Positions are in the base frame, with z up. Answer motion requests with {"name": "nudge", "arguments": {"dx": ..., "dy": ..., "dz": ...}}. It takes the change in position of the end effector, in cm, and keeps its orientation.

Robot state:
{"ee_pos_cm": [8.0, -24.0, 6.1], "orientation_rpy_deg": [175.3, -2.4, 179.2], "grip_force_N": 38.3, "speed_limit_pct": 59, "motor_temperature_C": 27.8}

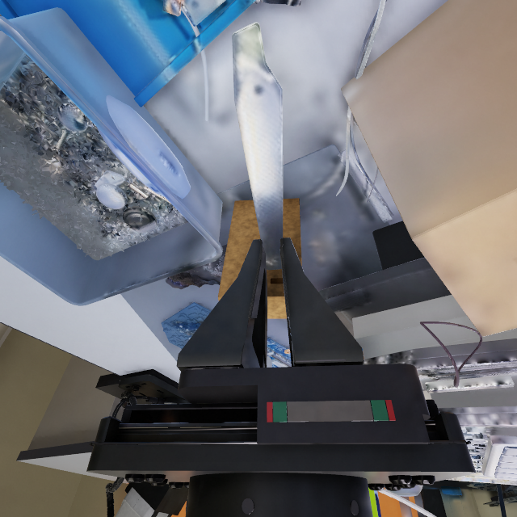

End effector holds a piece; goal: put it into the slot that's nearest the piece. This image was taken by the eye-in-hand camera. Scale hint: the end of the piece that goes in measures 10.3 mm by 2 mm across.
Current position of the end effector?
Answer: [8.0, -24.0, 6.1]
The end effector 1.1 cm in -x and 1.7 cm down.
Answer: {"name": "nudge", "arguments": {"dx": -1.1, "dy": 0.0, "dz": -1.7}}
